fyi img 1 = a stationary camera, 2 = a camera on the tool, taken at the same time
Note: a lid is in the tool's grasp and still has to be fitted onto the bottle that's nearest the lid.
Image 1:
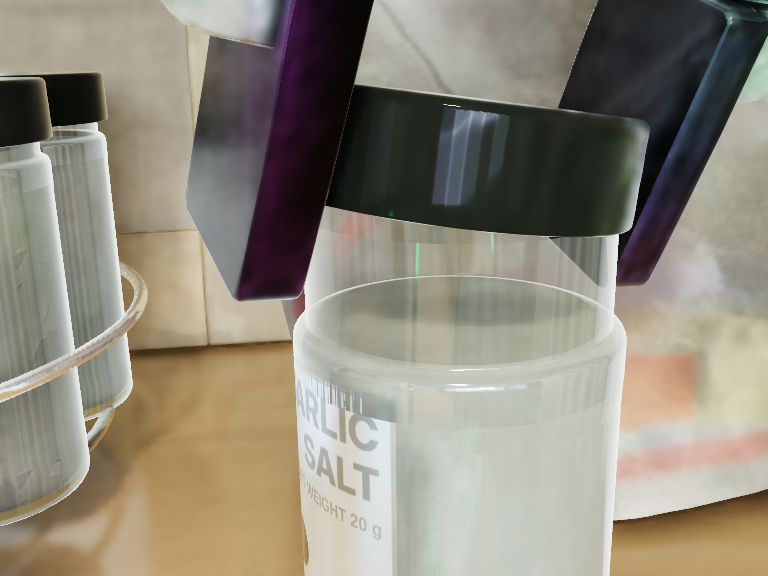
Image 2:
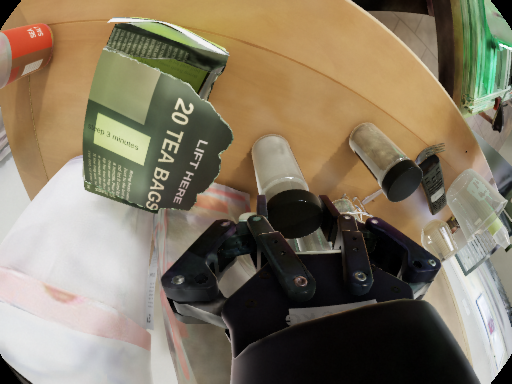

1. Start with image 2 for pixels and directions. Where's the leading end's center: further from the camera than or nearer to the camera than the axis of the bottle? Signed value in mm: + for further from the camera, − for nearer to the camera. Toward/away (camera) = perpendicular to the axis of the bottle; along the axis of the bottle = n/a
-0.2
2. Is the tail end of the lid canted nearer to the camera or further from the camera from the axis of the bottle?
Nearer
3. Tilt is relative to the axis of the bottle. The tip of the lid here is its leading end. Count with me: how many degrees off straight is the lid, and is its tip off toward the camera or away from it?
4 degrees, away from the camera.
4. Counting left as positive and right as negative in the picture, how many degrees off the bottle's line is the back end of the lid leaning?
7°
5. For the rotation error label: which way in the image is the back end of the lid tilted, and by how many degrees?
Left, 7°
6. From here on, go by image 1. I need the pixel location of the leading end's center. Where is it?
x=443, y=198
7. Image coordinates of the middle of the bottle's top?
x=457, y=313
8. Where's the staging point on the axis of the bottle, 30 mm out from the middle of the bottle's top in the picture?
x=459, y=77
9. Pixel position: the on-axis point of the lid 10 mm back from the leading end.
x=454, y=116
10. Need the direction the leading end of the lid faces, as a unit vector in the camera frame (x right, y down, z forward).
[-0.12, 0.96, 0.24]
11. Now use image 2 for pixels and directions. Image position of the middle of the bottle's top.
x=285, y=197
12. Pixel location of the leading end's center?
x=293, y=210
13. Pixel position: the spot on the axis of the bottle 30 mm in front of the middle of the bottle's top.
x=293, y=225
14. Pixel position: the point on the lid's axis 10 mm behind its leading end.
x=294, y=219
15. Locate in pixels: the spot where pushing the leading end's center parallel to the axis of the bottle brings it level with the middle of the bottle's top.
x=288, y=196
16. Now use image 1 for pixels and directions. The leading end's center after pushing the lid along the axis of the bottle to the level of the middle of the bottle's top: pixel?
x=442, y=319
